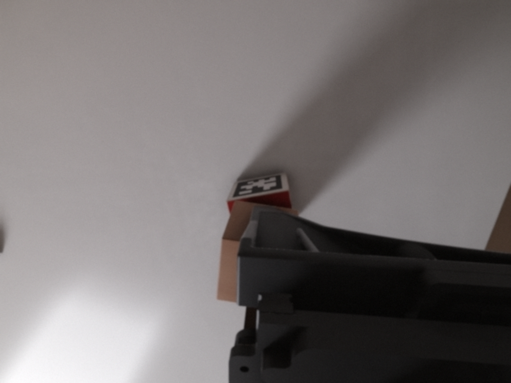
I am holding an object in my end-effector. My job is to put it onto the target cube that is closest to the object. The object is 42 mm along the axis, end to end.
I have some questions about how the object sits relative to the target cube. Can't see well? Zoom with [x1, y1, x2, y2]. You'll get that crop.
[200, 150, 340, 290]
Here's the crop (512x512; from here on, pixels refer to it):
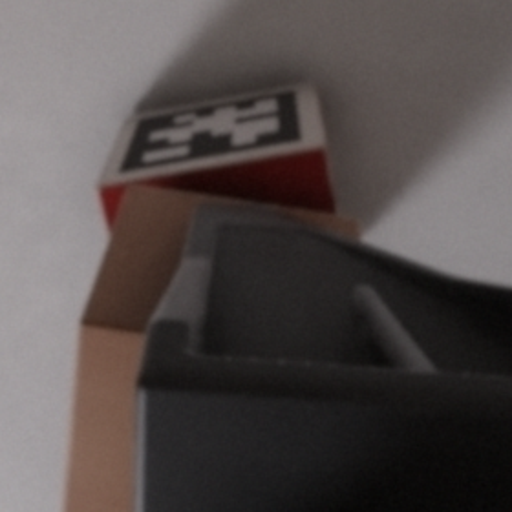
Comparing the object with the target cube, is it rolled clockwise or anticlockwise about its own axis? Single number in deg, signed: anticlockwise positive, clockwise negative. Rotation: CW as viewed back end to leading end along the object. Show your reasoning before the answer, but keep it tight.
Across its leading end, its midline runs from x=117, y=280 to x=341, y=315
Matched to the target cube, that would run from x=120, y=313 to x=342, y=282
So it's rolled about 20° clockwise
Final answer: -20
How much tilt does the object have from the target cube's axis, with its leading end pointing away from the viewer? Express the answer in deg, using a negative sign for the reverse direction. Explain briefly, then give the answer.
Leading end at x=229, y=298
10 mm back along its center line: x=225, y=330
If it were straight, that would be at x=227, y=326
The difference has a component of 4.1 px away from the viewer
At about 5.41 px/mm, that's 4.1 / 5.41 = 0.8 mm
Its back end leans asin(0.8 / 10) = 5° that way, so its leading end points toward the viewer
Final answer: -5
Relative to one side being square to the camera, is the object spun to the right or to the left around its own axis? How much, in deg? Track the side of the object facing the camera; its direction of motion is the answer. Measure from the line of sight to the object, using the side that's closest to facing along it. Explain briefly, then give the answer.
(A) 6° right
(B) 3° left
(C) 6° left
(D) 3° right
Across its leading end, its midline runs from x=117, y=280 to x=341, y=315
Square to the camera, that would run from x=117, y=285 to x=342, y=311
So it's rolled about 3° to the right
Final answer: D
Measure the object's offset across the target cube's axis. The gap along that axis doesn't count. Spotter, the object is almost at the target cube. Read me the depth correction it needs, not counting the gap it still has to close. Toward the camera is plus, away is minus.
+3.7 mm
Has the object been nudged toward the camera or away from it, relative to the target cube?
Away from it
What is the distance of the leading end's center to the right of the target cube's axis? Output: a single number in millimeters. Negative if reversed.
-0.2
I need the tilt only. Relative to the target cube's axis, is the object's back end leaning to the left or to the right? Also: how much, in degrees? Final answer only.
left, 2°
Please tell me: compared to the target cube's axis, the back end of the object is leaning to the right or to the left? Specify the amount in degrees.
left, 2°
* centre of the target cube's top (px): x=232, y=272
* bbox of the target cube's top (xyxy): [91, 143, 366, 388]
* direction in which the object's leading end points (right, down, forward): [0.08, -0.39, 0.92]
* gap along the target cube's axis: 2.6 mm
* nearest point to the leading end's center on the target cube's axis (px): x=231, y=278
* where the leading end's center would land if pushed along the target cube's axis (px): x=229, y=291
